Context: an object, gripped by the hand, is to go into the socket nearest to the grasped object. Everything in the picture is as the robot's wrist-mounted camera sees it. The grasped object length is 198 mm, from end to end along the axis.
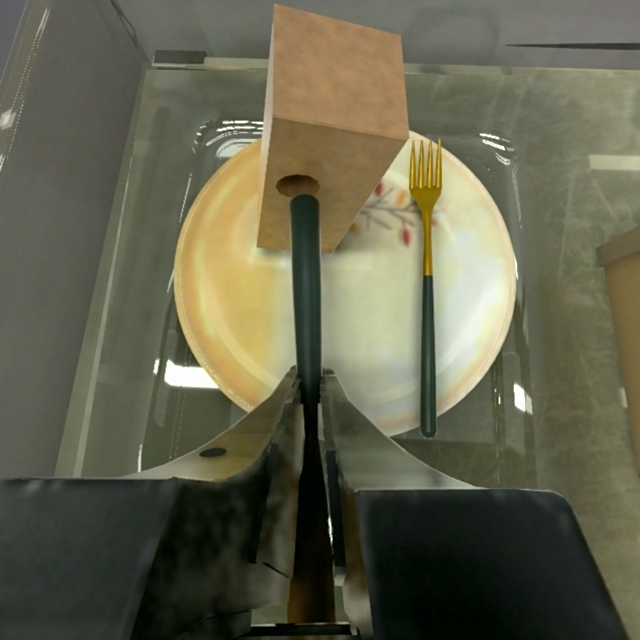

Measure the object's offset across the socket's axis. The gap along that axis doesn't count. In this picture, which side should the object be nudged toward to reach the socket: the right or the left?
It should be nudged toward the left.
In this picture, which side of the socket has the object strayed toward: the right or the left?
It has strayed toward the right.
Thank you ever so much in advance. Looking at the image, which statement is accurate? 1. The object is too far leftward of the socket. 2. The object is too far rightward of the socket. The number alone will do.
2
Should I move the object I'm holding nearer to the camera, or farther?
I should move it nearer.
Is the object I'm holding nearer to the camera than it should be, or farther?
It's farther than it should be.
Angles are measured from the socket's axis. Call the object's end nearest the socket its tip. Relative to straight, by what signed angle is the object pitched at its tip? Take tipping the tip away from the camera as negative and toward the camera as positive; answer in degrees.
-2°
